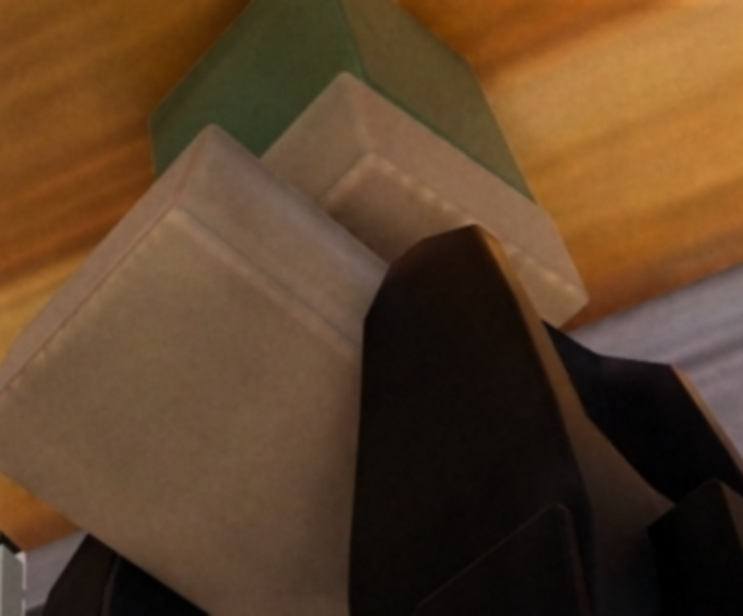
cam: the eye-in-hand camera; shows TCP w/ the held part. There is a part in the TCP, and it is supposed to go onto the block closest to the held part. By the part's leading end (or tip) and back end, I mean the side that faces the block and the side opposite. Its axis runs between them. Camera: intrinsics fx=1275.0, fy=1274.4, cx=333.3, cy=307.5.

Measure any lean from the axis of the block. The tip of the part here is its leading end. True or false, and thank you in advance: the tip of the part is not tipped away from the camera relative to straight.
False

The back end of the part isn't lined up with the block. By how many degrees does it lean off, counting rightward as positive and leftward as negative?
-13.0°

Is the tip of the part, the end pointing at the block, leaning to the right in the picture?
Yes

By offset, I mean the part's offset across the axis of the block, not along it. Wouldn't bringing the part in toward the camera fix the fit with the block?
Yes

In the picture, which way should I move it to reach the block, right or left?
right
